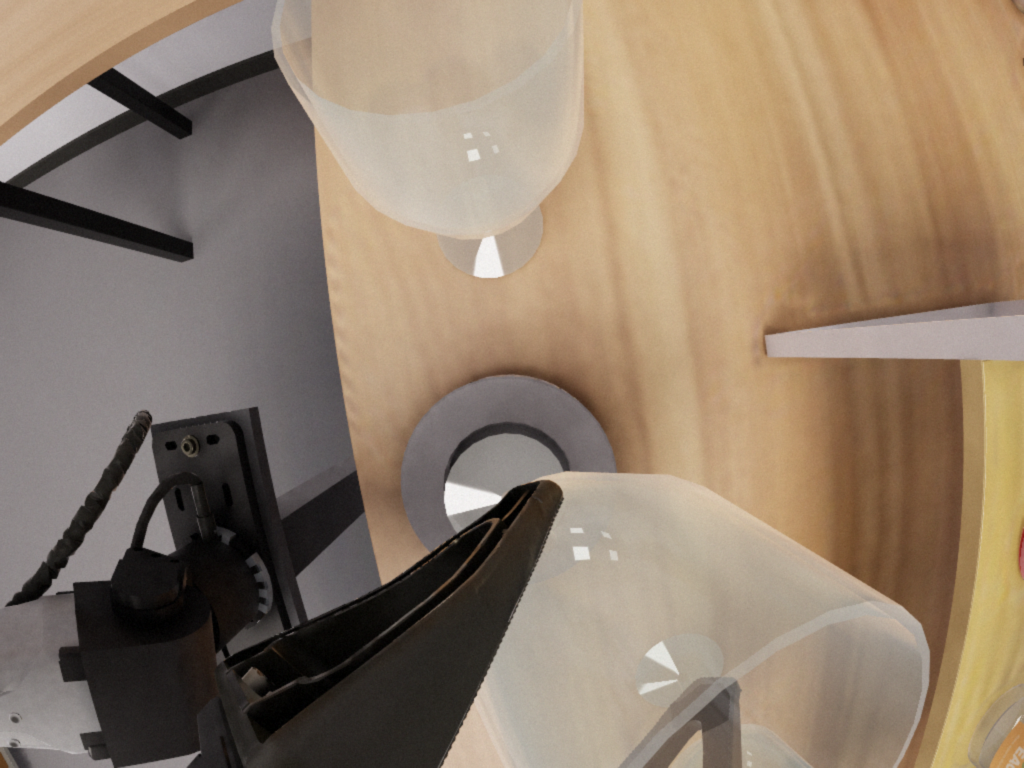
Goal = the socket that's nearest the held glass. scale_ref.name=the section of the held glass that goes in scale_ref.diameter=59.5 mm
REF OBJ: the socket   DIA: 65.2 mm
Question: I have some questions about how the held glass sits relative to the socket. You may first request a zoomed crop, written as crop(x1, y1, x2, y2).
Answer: crop(170, 158, 780, 768)
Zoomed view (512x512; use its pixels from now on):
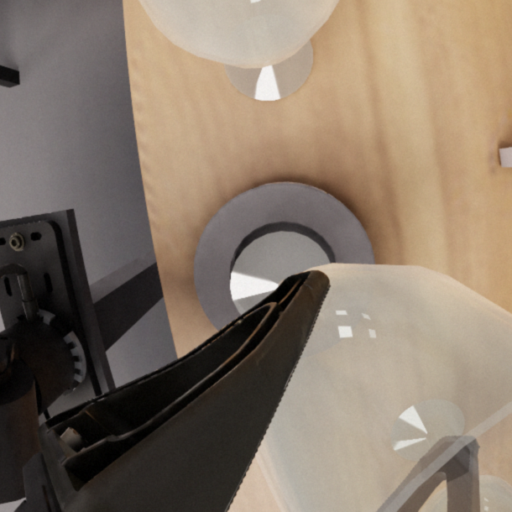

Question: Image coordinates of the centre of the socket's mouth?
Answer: (283, 275)

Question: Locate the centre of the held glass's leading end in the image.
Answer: (282, 283)

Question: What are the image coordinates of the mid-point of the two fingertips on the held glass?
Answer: (396, 372)

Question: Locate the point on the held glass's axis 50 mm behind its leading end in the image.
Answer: (304, 308)

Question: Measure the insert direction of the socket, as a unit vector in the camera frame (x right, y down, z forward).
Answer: [0.03, -0.05, 1.00]

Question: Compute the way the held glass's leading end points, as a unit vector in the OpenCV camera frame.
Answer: [-0.20, -0.03, 0.98]

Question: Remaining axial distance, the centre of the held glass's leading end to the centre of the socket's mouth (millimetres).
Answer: Unclear when looking along the axis: about 0 to 20 mm. A look from the side would help.

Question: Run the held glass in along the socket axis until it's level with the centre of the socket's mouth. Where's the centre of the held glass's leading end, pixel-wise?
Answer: (283, 277)

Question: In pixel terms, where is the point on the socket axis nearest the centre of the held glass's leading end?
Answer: (283, 281)

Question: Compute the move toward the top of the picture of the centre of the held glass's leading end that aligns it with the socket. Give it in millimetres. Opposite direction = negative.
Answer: 0.9

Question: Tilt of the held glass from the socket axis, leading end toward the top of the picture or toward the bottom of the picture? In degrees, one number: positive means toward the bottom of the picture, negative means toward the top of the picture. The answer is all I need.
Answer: 1

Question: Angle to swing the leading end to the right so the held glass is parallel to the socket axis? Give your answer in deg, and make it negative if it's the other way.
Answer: 13
